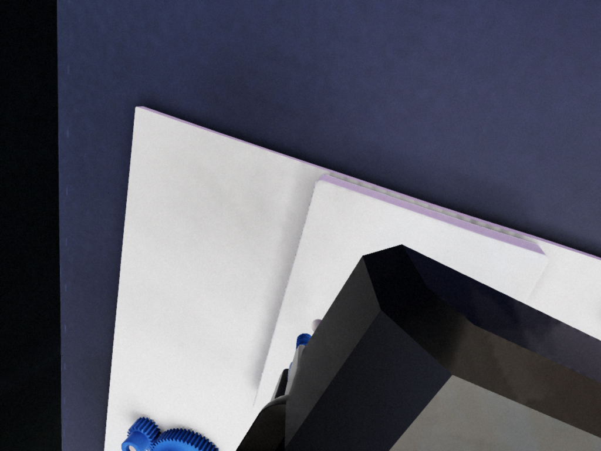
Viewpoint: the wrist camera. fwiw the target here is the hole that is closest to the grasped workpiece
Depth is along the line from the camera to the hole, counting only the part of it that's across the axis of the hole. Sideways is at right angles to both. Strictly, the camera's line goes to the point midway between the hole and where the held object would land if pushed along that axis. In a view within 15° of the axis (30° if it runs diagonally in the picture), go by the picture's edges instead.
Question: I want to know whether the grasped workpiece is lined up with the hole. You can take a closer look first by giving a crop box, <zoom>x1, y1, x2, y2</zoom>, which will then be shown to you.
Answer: <zoom>260, 280, 360, 380</zoom>
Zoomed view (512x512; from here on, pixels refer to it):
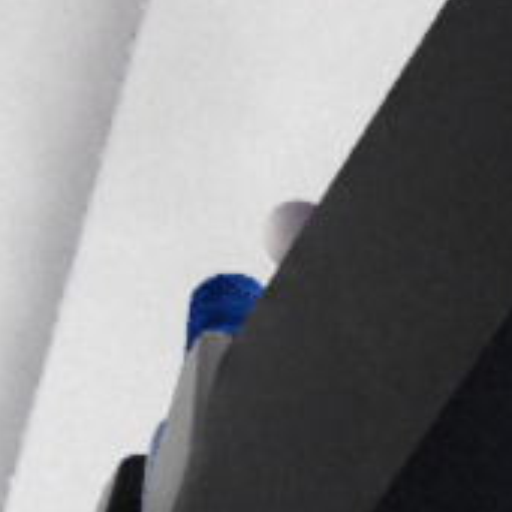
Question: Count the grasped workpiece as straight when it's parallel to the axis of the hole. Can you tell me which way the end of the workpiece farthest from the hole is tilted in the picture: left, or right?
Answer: Right
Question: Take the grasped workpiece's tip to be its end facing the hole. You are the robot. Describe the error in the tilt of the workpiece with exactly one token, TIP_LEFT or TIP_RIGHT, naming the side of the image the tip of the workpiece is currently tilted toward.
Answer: TIP_LEFT
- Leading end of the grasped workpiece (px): [229, 304]
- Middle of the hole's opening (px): [303, 240]
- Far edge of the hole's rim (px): [288, 273]
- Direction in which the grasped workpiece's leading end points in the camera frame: [0.06, -0.37, 0.93]
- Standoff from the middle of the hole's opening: 14 mm
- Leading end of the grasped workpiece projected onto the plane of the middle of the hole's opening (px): [266, 228]
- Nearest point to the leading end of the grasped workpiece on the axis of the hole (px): [269, 316]
